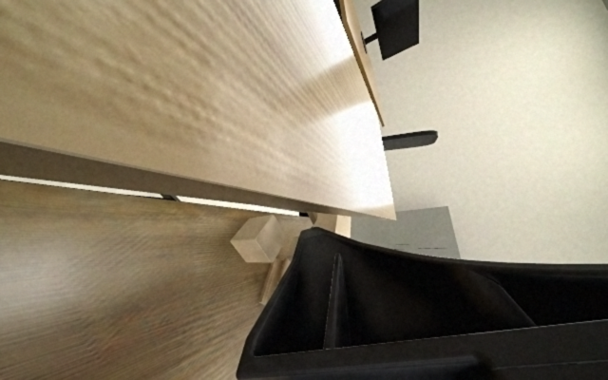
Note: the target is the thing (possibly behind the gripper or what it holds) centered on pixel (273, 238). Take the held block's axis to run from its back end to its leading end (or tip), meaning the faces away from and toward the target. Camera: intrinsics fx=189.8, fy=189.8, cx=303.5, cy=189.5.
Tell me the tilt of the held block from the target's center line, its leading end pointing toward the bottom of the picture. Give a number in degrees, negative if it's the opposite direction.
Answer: 3.4

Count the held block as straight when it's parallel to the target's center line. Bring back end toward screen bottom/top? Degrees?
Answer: Toward screen bottom, 3.4°

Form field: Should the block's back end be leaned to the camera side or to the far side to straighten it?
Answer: The back end should be leaned 5.3° to the camera side.

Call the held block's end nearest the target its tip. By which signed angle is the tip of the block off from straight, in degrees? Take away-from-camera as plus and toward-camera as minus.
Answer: -5.3°

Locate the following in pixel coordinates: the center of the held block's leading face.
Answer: (306, 235)

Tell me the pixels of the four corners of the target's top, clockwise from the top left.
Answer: (273, 213), (287, 237), (272, 264), (254, 239)

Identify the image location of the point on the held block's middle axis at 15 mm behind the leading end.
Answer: (325, 233)

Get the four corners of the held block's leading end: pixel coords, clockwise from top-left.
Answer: (308, 197), (319, 223), (304, 285), (285, 256)

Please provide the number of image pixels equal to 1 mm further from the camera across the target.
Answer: 0.8

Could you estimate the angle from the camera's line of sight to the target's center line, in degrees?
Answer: 50.0°

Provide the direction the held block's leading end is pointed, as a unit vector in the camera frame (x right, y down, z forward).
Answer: [-0.89, 0.22, 0.39]

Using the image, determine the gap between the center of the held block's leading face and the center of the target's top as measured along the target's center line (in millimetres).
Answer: 33 mm

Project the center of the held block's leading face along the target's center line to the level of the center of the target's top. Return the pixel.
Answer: (273, 238)
